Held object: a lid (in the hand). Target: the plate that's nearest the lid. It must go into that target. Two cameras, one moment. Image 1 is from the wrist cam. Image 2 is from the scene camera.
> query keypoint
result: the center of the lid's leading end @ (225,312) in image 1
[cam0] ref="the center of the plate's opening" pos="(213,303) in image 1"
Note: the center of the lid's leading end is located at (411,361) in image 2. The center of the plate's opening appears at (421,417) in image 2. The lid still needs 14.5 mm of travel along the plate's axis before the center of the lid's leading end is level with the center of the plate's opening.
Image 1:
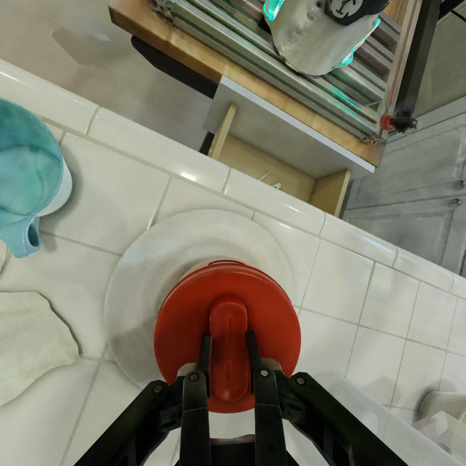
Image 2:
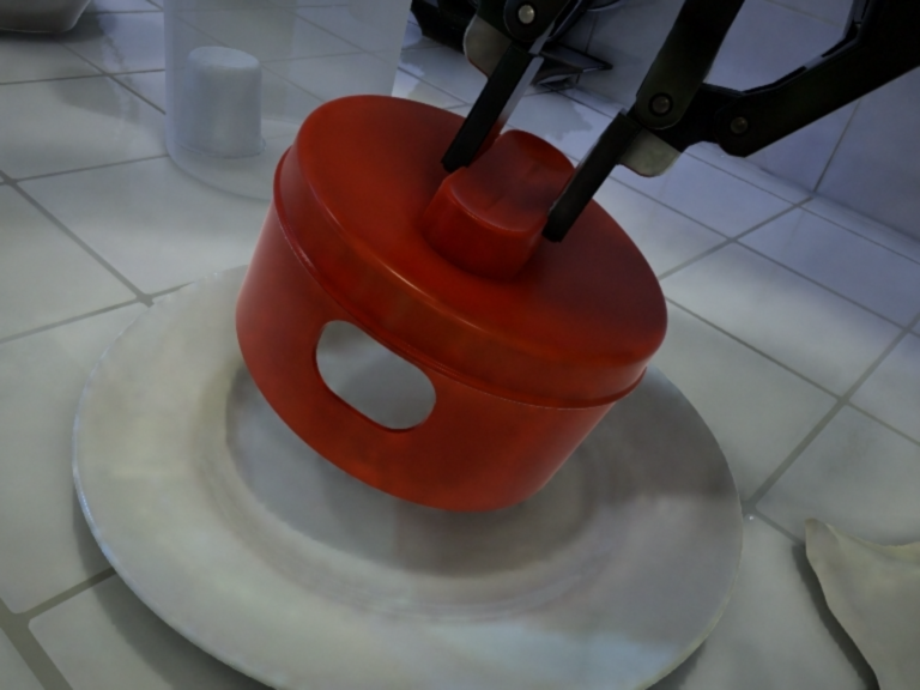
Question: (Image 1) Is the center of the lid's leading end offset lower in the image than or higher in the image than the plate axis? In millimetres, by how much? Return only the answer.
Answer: lower, 7 mm
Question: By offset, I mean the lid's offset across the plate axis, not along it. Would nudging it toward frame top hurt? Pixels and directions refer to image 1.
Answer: No
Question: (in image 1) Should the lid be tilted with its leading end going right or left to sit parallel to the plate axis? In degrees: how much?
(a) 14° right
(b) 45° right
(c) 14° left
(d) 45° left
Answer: c
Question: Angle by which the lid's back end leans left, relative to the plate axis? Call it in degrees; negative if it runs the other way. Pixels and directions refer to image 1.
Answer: 14
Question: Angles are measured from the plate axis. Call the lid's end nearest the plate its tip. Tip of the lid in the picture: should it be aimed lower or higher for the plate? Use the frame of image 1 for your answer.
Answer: lower
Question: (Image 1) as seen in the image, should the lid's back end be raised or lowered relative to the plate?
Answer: it should be raised.
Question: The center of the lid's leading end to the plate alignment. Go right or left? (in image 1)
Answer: left
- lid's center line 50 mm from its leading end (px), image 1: (227,336)
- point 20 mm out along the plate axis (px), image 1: (217,308)
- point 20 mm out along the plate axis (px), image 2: (433,369)
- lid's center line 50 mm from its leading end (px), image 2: (481,243)
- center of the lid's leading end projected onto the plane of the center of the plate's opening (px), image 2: (404,395)
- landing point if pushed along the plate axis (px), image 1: (221,308)
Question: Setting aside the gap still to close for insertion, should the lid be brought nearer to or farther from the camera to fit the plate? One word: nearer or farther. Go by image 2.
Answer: nearer
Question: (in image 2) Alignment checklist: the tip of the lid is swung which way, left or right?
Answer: left
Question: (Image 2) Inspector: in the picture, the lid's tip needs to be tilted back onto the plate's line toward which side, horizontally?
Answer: Right
